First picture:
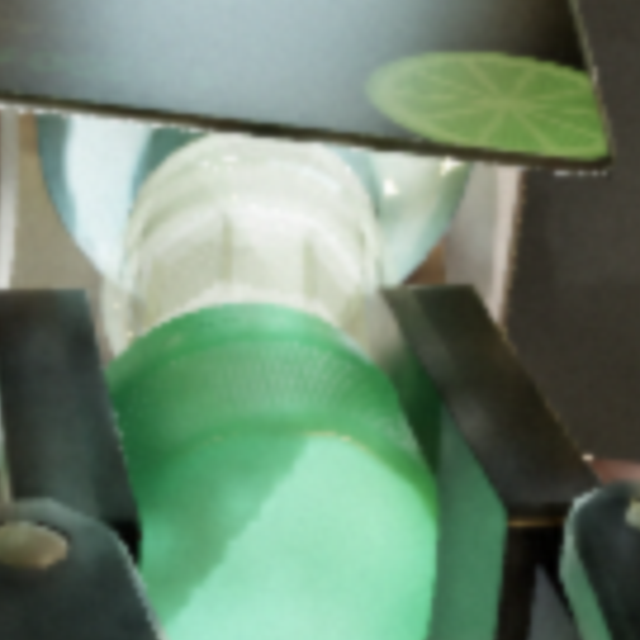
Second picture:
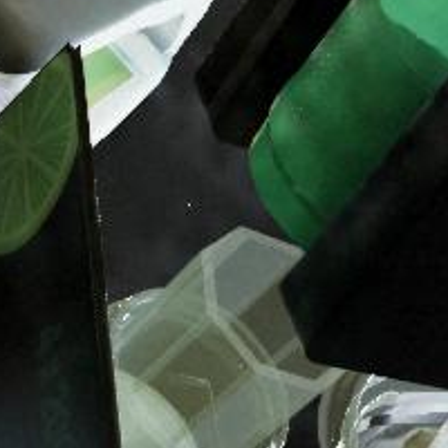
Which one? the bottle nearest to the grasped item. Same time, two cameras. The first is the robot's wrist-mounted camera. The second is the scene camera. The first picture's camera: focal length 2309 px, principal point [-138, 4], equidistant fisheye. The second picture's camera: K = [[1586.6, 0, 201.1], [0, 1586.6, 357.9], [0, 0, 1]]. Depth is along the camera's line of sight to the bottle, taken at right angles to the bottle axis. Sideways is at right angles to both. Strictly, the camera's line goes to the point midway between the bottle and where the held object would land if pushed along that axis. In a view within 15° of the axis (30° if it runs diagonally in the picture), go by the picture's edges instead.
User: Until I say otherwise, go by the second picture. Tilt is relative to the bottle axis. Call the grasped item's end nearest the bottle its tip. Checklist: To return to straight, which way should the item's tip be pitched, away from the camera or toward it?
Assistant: The tip should be pitched 5.2° away from the camera.
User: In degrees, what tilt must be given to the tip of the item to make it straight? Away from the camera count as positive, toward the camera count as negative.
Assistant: +5.2°
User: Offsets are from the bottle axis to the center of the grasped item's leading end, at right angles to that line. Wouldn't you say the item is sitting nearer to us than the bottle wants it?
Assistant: Yes
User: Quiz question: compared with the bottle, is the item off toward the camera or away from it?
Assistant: Toward it
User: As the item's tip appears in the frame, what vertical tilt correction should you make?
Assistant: Tip tilted up
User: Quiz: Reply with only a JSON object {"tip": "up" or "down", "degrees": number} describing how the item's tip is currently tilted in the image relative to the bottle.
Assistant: {"tip": "down", "degrees": 7.5}
